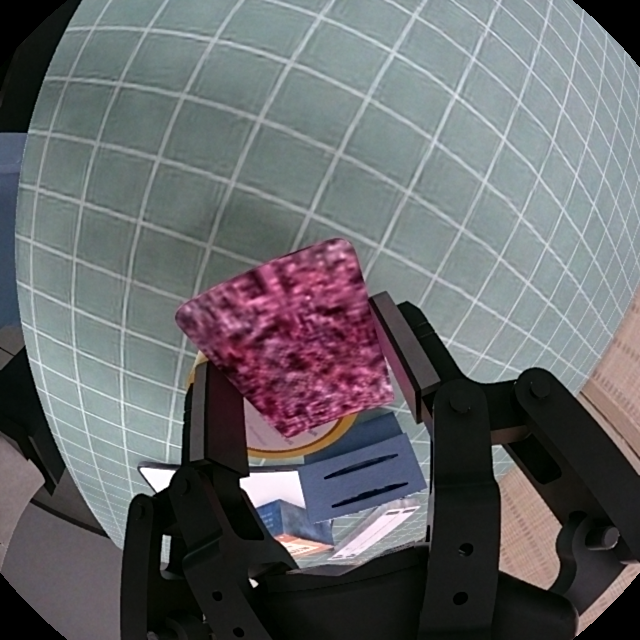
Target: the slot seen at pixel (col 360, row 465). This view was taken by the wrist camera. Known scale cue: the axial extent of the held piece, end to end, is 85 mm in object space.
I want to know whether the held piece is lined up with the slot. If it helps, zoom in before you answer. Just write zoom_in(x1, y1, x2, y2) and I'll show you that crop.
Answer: zoom_in(170, 240, 470, 540)
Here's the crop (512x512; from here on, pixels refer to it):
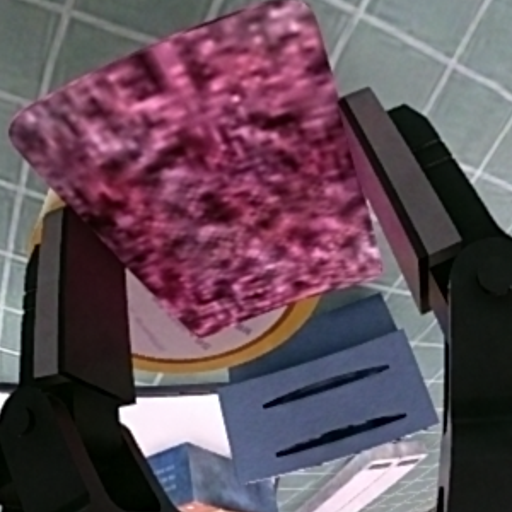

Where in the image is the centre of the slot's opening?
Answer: [324, 385]

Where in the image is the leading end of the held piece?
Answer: [289, 306]

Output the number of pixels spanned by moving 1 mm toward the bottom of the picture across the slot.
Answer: 2.2

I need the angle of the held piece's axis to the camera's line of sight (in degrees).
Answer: 30

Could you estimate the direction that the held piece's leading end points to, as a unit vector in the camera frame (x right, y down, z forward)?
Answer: [0.32, 0.70, 0.64]

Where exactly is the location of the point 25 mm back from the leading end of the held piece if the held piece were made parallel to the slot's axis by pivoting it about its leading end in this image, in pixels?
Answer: [268, 274]

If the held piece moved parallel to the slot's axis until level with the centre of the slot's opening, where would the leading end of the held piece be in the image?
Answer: [325, 361]

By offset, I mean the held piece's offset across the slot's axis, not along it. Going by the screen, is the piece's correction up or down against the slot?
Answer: The correction is down on the screen.

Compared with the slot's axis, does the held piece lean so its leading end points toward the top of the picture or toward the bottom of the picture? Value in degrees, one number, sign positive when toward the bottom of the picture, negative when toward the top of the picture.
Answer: 9

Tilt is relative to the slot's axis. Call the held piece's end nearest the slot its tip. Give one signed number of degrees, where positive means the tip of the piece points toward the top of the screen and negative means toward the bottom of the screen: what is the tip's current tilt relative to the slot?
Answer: -9

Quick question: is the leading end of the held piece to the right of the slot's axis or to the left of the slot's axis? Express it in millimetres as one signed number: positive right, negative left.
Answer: 1
